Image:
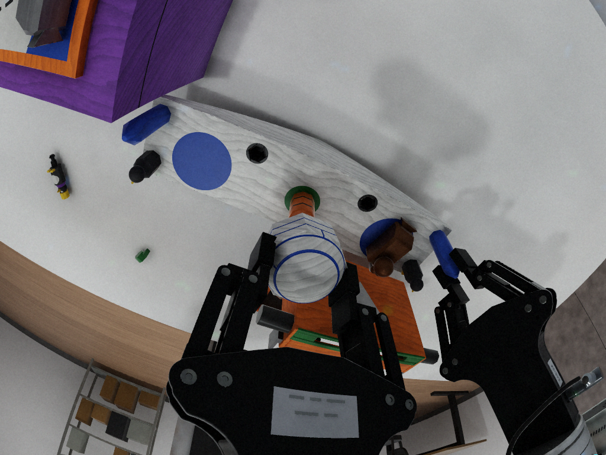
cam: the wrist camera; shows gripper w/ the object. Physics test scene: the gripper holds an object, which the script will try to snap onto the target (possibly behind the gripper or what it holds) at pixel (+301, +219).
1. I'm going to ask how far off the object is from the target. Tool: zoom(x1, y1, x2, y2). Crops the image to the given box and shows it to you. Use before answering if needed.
zoom(220, 160, 370, 310)
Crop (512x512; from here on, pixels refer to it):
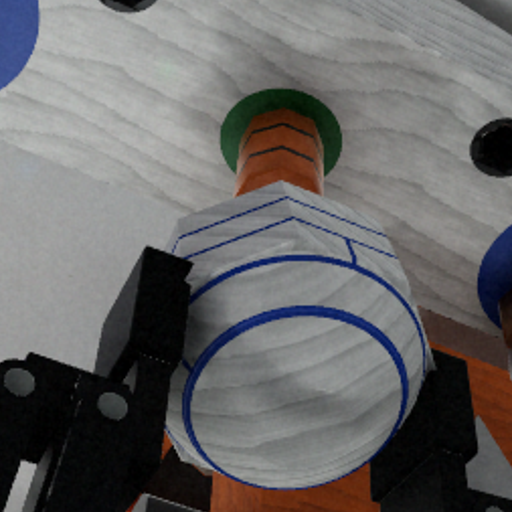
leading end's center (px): [273, 304]
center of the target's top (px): [277, 204]
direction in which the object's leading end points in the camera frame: [-0.12, -0.44, 0.89]
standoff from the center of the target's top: 29.9 mm
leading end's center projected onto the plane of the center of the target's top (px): [280, 190]

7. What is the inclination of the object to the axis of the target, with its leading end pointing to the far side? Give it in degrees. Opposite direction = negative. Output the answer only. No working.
+12

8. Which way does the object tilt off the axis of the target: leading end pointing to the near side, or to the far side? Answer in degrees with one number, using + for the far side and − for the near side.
+12

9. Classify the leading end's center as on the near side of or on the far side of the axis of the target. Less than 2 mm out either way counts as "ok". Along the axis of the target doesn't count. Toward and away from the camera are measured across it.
near side

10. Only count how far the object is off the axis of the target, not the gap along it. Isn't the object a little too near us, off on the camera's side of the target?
Yes

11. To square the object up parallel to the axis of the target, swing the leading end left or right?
right
